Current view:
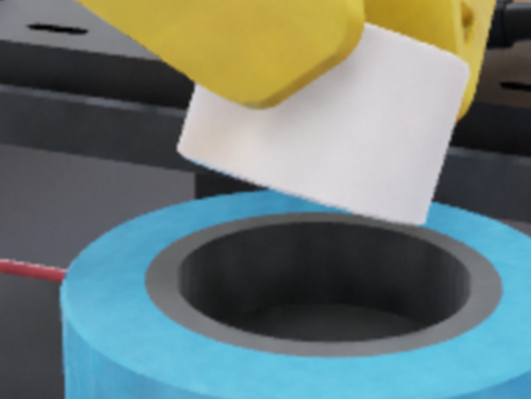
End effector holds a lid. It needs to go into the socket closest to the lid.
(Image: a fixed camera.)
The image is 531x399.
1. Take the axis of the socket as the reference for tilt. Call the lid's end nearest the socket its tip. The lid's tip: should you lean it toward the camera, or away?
away
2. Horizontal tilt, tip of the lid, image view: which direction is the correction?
Right
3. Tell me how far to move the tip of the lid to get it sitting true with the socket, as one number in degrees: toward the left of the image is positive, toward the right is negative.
-15°
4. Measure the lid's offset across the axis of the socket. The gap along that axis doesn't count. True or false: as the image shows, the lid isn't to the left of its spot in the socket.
False
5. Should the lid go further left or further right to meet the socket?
right
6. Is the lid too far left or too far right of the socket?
left
